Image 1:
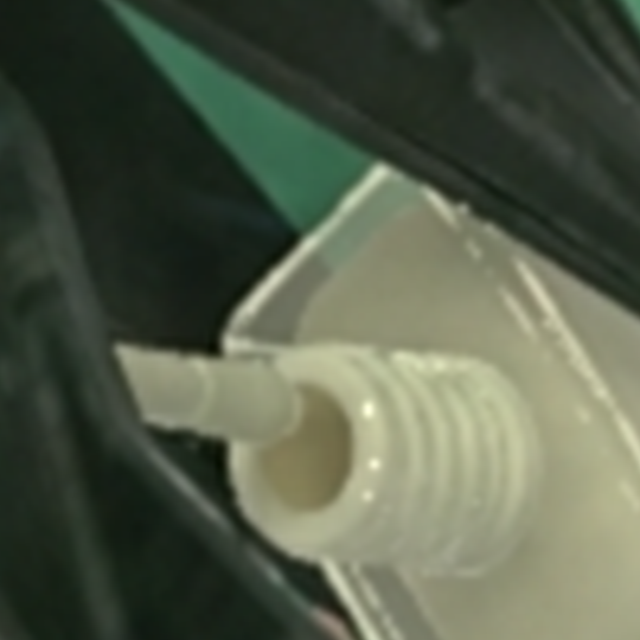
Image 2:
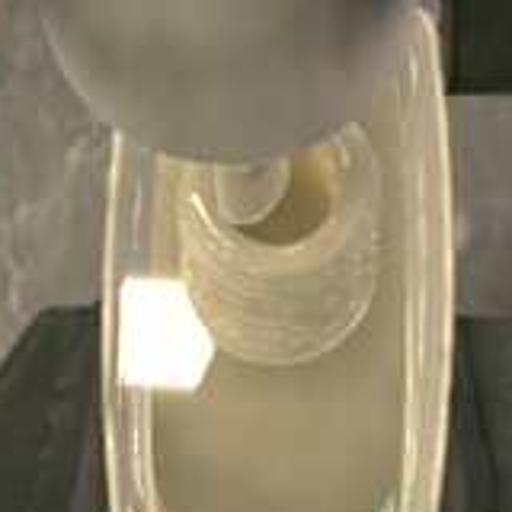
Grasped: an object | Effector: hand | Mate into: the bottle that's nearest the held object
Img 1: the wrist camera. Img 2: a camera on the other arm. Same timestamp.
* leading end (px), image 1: [288, 408]
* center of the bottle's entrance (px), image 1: [303, 447]
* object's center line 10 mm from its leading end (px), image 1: [180, 391]
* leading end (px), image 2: [254, 203]
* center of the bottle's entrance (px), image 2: [277, 183]
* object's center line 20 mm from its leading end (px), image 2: [238, 56]
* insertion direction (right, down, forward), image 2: [0.00, 0.23, 0.97]
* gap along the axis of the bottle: 1.4 mm
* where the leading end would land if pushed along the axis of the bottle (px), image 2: [255, 211]
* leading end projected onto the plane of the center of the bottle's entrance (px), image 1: [304, 411]

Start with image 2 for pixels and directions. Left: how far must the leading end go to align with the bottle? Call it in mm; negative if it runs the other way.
-1.3

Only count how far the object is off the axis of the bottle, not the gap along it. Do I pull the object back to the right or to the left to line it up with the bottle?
right

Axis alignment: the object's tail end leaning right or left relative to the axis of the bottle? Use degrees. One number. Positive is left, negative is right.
0

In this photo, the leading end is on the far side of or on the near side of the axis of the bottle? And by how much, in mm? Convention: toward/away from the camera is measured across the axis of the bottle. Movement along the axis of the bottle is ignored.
near side, 1.5 mm

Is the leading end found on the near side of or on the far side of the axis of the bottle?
near side

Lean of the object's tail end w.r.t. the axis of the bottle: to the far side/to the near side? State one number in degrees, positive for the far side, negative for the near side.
1
